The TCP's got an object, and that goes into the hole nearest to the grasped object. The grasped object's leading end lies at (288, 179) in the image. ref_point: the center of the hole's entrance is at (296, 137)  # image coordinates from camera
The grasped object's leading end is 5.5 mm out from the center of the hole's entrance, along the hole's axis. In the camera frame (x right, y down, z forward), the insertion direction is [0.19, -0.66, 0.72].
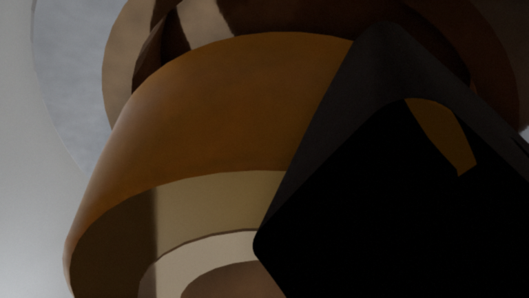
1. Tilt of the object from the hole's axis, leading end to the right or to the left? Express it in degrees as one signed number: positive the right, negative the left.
-7
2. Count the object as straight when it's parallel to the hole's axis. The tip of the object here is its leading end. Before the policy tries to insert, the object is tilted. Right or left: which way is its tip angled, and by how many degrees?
Left, 7 degrees
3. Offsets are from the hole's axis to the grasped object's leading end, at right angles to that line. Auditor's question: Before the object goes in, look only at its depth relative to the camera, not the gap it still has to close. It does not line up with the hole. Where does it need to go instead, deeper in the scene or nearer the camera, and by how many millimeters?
Nearer the camera, 2.2 mm
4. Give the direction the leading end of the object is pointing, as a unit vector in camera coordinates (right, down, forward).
[0.07, -0.69, 0.72]
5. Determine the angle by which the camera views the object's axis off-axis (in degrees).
47
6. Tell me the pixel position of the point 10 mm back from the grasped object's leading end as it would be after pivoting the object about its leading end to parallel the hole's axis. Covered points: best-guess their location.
(273, 243)
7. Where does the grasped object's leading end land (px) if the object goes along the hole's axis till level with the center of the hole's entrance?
(294, 149)
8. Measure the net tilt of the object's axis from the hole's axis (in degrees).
7
